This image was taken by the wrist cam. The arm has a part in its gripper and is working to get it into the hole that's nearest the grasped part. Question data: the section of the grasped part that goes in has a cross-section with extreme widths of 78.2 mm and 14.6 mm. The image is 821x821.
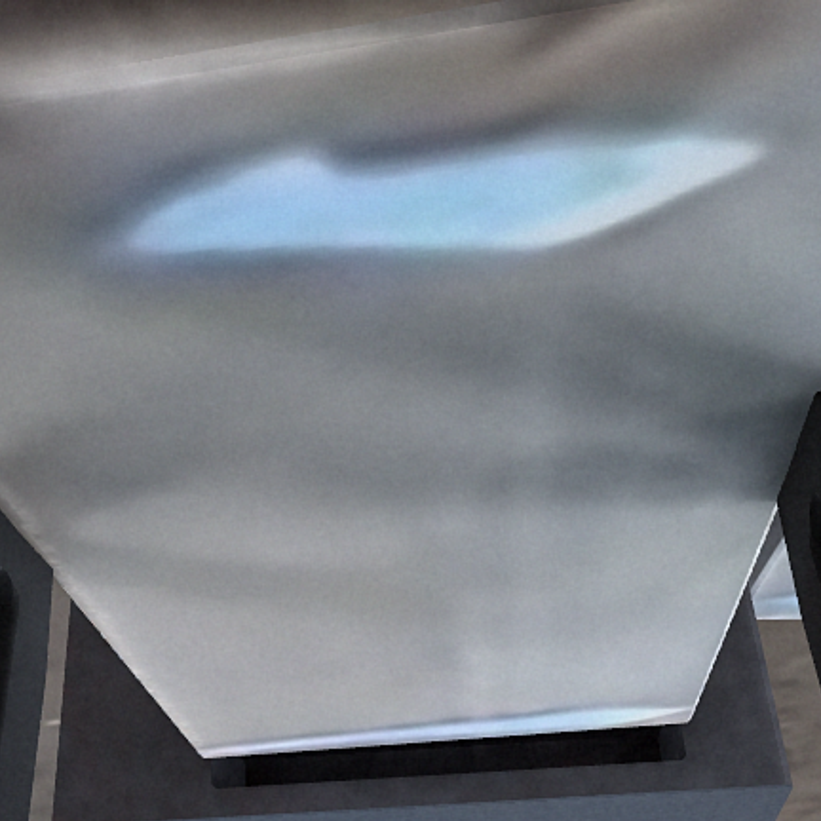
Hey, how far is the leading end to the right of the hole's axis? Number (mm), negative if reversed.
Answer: 0

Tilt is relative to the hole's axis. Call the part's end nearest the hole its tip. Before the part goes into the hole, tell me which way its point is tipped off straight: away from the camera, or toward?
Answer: Away
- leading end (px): [433, 698]
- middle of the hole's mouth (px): [440, 730]
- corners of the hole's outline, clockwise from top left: [213, 702], [671, 670], [687, 759], [211, 788]
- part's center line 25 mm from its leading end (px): [422, 649]
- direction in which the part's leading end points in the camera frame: [0.17, 0.45, 0.88]
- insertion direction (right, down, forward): [0.16, 0.52, 0.84]
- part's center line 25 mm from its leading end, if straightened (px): [422, 635]
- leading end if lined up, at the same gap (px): [435, 701]
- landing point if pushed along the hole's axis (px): [439, 727]
